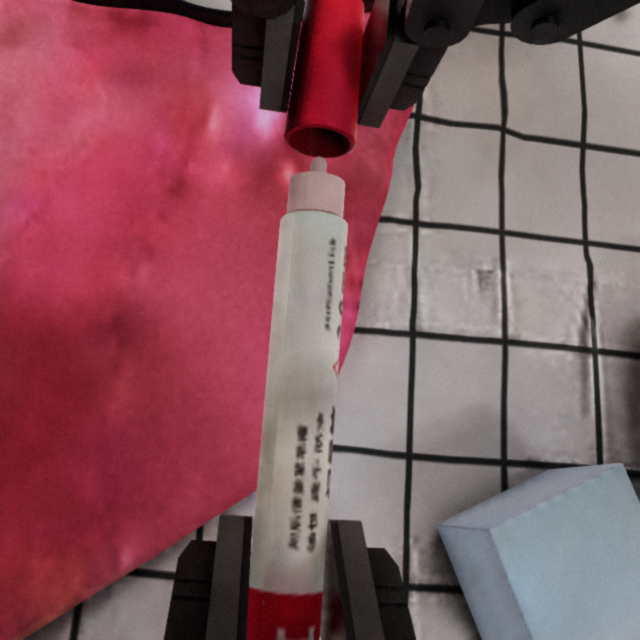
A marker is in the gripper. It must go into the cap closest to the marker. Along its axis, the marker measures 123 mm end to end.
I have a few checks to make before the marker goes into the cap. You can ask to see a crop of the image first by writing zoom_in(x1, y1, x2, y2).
zoom_in(160, 60, 480, 380)
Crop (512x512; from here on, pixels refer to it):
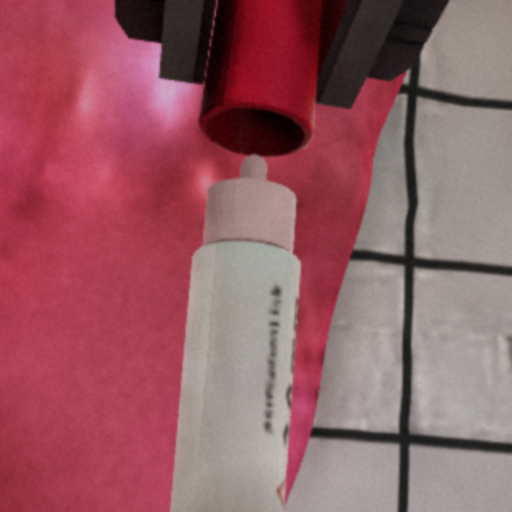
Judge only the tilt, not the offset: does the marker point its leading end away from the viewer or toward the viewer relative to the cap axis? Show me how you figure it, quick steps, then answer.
If it were straight, the marker would be seen about 64° from end-on
It's seen about 66° from end-on
Its rear end leans 66 - 64 = 2° away from the viewer, so its leading end points toward the viewer
Answer: Toward
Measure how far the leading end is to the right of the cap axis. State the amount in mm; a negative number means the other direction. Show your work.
Leading end at (255, 155), cap at (255, 132)
Gap along the axis ≈ 3.5 mm
Pushed straight in, it lands at (257, 132)
Its miss has a component of 2.0 px to the right
Scale that way ≈ 7.05 px/mm
Offset = 2.0 / 7.05 = 0.3 mm
Answer: 0.3
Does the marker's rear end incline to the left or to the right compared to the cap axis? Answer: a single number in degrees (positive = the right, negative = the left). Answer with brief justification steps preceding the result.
Leading end at (255, 155)
30 mm back along its center line: (239, 361)
If it were straight, that would be at (232, 358)
The difference has a component of 6.6 px to the right
At about 7.37 px/mm, that's 6.6 / 7.37 = 0.9 mm
Its rear end leans asin(0.9 / 30) = 2° that way, so its leading end points to the left
Answer: 2
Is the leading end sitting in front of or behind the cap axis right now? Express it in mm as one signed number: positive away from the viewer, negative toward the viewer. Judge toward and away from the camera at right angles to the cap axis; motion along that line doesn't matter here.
-0.1
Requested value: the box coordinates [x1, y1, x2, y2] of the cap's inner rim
[206, 108, 304, 155]
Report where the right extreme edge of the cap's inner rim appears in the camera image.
(304, 138)
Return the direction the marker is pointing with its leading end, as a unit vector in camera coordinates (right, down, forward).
[0.07, -0.98, 0.19]
